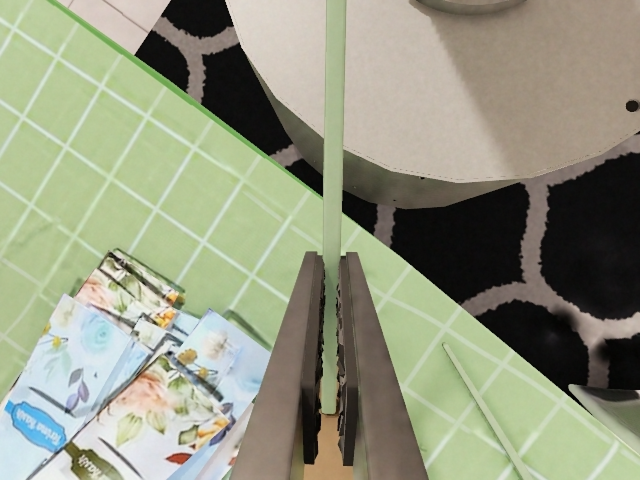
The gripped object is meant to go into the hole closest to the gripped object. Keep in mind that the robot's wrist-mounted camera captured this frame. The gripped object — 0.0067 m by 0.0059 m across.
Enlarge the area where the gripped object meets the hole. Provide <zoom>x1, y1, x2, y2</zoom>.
<zoom>270, 350, 370, 450</zoom>
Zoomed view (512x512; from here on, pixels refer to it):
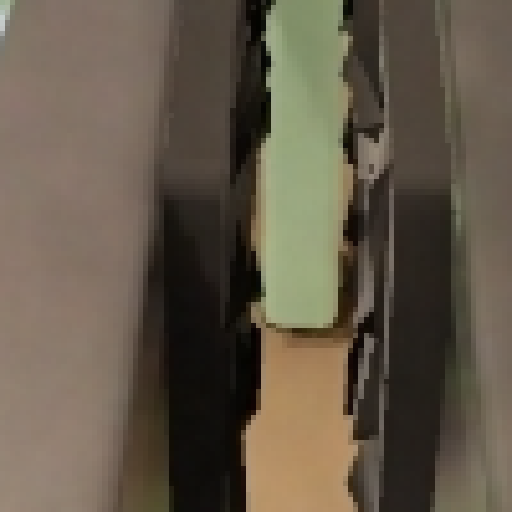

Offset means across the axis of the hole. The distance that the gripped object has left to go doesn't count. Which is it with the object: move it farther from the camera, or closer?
Move it farther from the camera, 3 mm.

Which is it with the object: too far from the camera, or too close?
Too close to the camera, 3 mm.

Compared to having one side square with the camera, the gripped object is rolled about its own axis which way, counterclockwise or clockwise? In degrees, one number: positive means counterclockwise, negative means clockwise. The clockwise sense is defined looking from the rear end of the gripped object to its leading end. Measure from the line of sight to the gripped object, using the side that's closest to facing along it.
0

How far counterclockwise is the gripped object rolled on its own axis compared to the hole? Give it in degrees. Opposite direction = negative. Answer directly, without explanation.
0

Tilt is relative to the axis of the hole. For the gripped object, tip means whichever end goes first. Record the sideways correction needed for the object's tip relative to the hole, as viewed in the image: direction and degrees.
Right, 5°

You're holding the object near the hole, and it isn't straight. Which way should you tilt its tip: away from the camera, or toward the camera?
away

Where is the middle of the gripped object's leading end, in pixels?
(300, 300)

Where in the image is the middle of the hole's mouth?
(305, 287)

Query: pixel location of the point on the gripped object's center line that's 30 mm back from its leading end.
(304, 70)

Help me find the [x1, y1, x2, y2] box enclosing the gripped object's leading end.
[261, 266, 337, 334]

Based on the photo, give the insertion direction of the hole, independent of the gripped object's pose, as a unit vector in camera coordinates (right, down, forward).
[0.09, 0.87, 0.48]

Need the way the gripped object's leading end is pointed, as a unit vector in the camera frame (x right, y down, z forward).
[0.00, 0.89, 0.45]

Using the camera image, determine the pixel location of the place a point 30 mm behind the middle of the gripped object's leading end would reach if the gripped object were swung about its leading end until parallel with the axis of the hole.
(270, 83)

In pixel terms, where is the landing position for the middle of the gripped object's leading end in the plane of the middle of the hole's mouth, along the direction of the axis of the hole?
(302, 316)
